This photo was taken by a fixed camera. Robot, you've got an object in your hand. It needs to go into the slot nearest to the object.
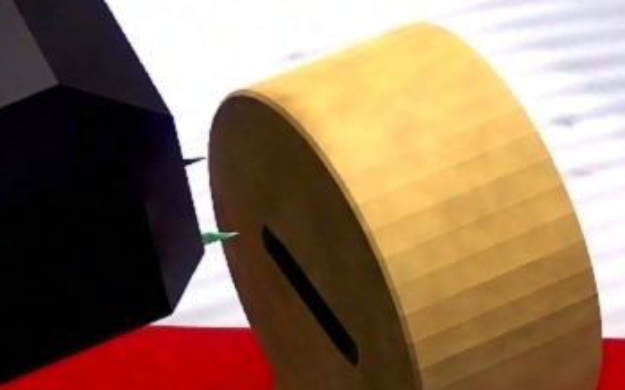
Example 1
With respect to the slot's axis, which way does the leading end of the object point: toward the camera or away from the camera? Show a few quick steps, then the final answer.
Leading end at [226, 193]
10 mm back along its center line: [157, 207]
If it were straight, that would be at [160, 220]
The difference has a component of 0.9 px toward the camera
At about 2.26 px/mm, that's 0.9 / 2.26 = 0.4 mm
Its back end leans asin(0.4 / 10) = 2° that way, so its leading end points away from the camera
Final answer: Away
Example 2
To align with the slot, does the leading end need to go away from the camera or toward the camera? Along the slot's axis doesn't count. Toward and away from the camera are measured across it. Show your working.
Leading end at [226, 193], slot at [309, 294]
Gap along the axis ≈ 1.9 mm
Pushed straight in, it lands at [239, 188]
Its miss has a component of 23.6 px away from the camera
Scale that way ≈ 2.5 px/mm
Offset = 23.6 / 2.5 = 9.4 mm
Final answer: Toward
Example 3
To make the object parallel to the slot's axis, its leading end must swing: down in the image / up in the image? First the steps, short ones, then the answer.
Leading end at [226, 193]
10 mm back along its center line: [157, 207]
If it were straight, that would be at [160, 220]
The difference has a component of 13.1 px up in the image
At about 7.51 px/mm, that's 13.1 / 7.51 = 1.7 mm
Its back end leans asin(1.7 / 10) = 10° that way, so its leading end points down in the image
Final answer: Up
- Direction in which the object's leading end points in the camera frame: [0.94, -0.19, 0.29]
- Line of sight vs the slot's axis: 71°
